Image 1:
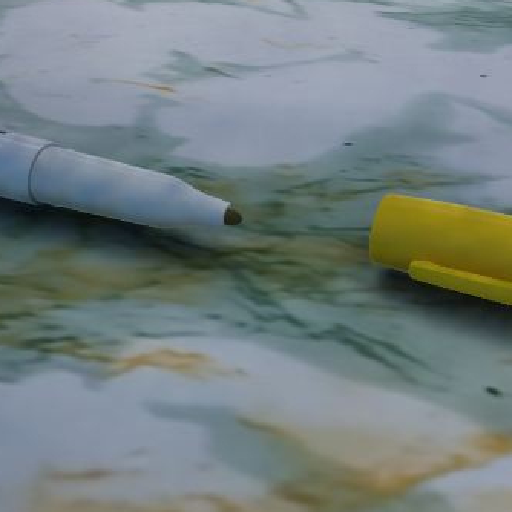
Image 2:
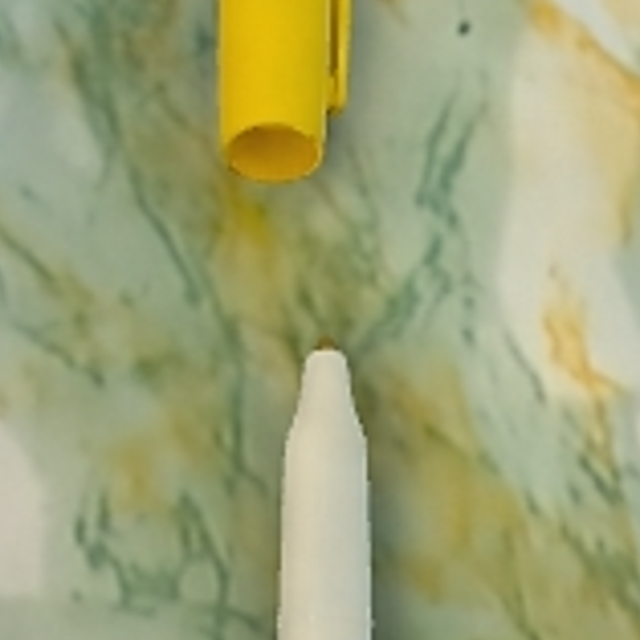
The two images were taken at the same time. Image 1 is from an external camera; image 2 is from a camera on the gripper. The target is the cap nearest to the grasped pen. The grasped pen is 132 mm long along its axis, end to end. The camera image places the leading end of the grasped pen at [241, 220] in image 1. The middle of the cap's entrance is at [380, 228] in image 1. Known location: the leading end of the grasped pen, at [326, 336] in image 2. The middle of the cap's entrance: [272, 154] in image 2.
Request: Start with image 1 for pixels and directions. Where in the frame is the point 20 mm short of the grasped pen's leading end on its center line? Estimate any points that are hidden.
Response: [120, 191]
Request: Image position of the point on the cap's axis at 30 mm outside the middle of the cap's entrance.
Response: [197, 187]
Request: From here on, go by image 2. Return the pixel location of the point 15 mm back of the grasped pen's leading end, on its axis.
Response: [325, 476]
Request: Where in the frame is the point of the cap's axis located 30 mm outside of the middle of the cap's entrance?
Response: [268, 426]
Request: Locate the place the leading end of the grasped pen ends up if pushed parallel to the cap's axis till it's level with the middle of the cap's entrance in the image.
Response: [326, 163]
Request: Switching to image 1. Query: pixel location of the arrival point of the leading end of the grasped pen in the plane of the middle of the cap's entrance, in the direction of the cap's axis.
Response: [367, 248]
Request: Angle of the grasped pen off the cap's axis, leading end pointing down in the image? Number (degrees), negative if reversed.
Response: 0
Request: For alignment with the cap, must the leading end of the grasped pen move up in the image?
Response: Yes
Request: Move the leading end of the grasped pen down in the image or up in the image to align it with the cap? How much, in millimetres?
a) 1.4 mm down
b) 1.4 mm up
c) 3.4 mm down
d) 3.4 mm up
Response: d
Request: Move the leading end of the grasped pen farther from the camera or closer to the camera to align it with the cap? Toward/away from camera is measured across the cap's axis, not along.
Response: Farther
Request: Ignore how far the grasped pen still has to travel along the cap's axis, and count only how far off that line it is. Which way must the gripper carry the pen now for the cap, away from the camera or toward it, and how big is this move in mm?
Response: Away from the camera, 4.8 mm.
